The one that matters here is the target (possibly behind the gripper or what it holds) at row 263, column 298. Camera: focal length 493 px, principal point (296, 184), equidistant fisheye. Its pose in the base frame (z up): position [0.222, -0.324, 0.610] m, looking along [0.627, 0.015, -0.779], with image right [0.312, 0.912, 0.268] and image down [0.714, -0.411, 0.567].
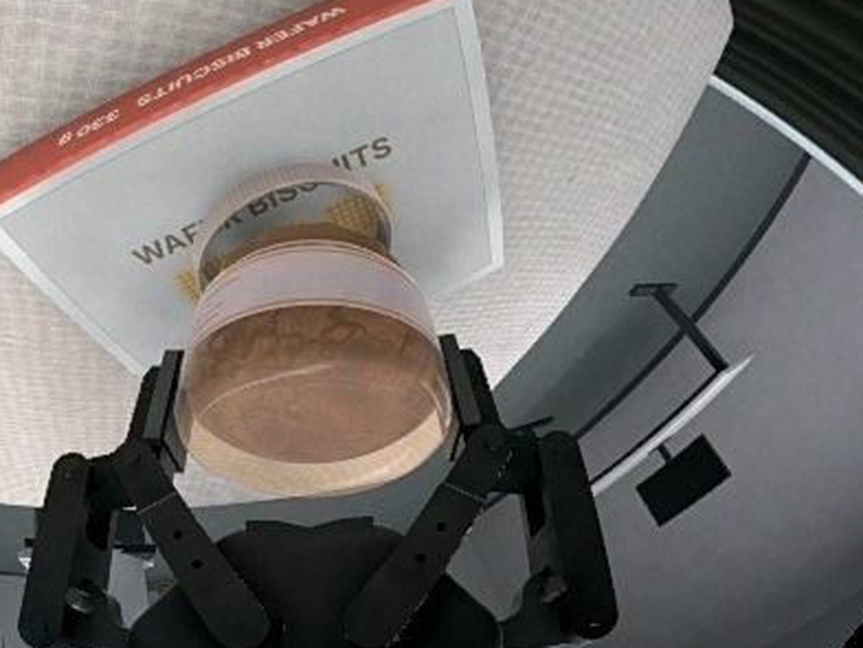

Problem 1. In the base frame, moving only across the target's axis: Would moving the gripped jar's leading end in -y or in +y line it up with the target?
+y

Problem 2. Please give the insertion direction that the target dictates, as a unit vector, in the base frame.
[0.00, 0.00, -1.00]

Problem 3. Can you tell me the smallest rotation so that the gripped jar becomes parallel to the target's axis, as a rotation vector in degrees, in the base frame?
[-13, 12, 0]

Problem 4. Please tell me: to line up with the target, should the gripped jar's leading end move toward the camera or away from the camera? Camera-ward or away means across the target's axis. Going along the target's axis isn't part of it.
toward

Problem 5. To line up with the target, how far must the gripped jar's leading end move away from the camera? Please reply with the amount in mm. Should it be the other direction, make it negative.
-3.7

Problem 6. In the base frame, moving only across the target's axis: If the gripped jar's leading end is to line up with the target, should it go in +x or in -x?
-x

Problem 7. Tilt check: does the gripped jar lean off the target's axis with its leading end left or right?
right

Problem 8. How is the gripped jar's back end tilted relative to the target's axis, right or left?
left

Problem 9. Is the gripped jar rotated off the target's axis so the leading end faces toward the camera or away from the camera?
away
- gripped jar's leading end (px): (310, 304)
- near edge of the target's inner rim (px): (271, 192)
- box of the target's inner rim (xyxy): [202, 184, 387, 325]
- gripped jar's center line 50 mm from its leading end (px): (313, 412)
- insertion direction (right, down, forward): [-0.27, -0.57, 0.78]
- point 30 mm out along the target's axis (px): (321, 320)
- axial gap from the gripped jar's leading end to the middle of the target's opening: 18.6 mm
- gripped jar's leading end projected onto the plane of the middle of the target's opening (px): (297, 270)
